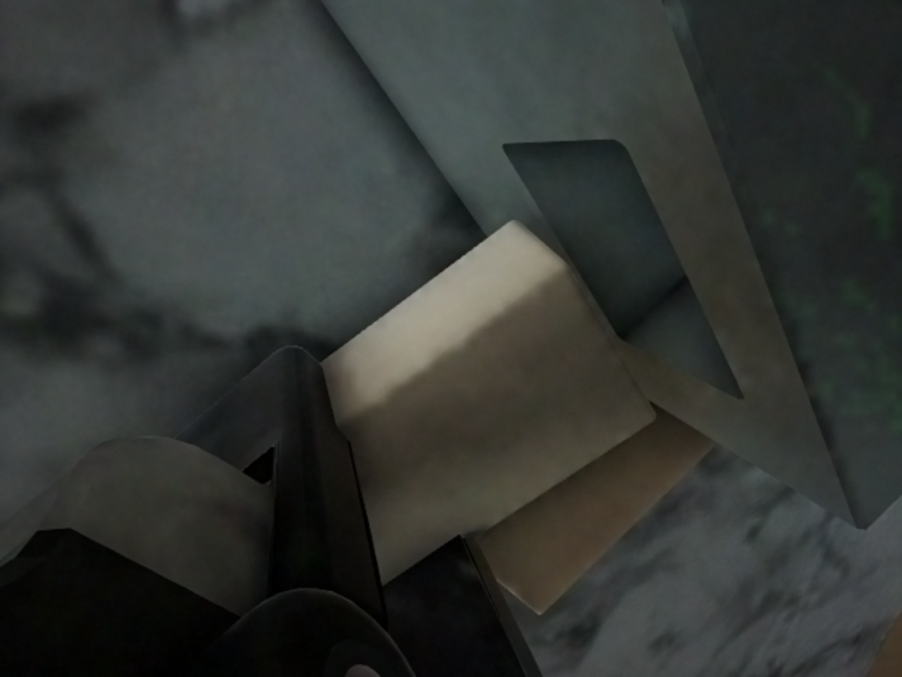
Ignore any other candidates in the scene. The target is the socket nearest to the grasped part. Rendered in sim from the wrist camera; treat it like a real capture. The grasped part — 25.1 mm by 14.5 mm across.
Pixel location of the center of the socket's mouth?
[620, 270]
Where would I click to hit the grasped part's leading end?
[588, 318]
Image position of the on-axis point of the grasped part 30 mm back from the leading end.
[382, 462]
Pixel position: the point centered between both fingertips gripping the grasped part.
[322, 475]
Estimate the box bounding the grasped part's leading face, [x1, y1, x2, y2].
[514, 214, 661, 420]
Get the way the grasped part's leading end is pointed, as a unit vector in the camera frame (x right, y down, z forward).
[0.80, -0.58, -0.13]
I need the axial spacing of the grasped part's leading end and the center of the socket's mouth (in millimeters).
3.1 mm
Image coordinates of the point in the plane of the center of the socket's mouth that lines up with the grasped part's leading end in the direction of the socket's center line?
[608, 300]
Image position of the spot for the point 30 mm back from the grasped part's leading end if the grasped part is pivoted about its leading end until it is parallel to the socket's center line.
[392, 499]
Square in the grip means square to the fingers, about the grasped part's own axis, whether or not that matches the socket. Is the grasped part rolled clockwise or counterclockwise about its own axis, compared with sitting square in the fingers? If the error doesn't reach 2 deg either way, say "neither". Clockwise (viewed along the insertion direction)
Clockwise
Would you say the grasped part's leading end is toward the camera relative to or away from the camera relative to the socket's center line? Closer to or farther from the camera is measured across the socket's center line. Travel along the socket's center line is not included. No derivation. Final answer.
Away
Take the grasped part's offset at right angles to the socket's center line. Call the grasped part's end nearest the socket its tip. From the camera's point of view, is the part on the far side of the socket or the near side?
The far side
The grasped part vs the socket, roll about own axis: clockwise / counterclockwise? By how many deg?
Clockwise, 3 deg
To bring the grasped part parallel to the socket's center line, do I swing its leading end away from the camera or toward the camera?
Away
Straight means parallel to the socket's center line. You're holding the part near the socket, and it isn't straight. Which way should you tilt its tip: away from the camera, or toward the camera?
away
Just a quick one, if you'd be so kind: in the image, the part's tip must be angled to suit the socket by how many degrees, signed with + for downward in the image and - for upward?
-8°
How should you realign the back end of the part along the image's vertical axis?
Tilt it down
